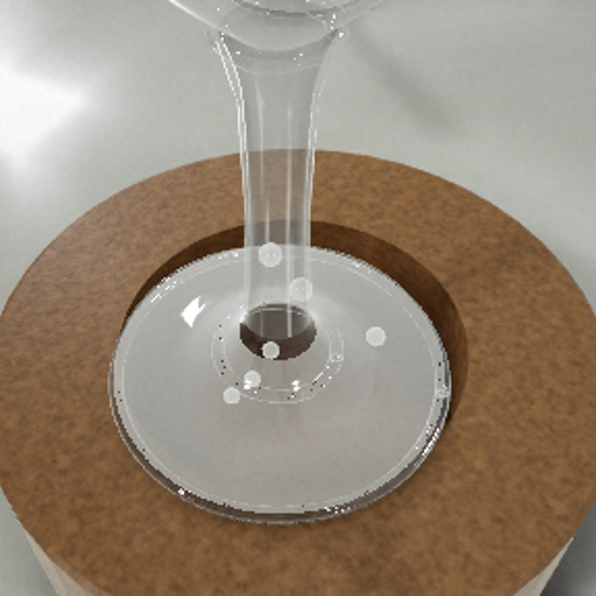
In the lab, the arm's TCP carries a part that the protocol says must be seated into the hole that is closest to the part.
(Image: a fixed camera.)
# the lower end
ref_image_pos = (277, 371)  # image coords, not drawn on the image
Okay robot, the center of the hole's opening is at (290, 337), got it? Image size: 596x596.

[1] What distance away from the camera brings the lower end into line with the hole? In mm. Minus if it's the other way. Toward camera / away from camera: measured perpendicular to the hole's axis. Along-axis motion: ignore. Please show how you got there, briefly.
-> Lower end at (277, 371), hole at (290, 337)
Gap along the axis ≈ 0.3 mm
Pushed straight in, it lands at (277, 372)
Its miss has a component of 35.0 px towards the camera
Scale that way ≈ 4.67 px/mm
Offset = 35.0 / 4.67 = 7.5 mm
=> +7.5
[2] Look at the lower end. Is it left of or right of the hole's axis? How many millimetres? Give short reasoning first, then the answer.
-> Lower end at (277, 371), hole at (290, 337)
Gap along the axis ≈ 0.3 mm
Pushed straight in, it lands at (277, 372)
Its miss has a component of 13.4 px left
Scale that way ≈ 5.9 px/mm
Offset = 13.4 / 5.9 = 2.3 mm
=> left, 2.3 mm
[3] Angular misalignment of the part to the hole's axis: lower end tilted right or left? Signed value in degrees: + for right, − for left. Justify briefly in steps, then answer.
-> Lower end at (277, 371)
50 mm back along its center line: (277, 124)
If it were straight, that would be at (274, 125)
The difference has a component of 3.2 px right
At about 8.27 px/mm, that's 3.2 / 8.27 = 0.4 mm
Its top leans asin(0.4 / 50) = 0° that way
=> 0
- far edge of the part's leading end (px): (277, 253)
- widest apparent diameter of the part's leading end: 339 px
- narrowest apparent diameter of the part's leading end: 274 px
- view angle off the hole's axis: 39°
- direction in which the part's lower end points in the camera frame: [0.04, 0.67, 0.74]
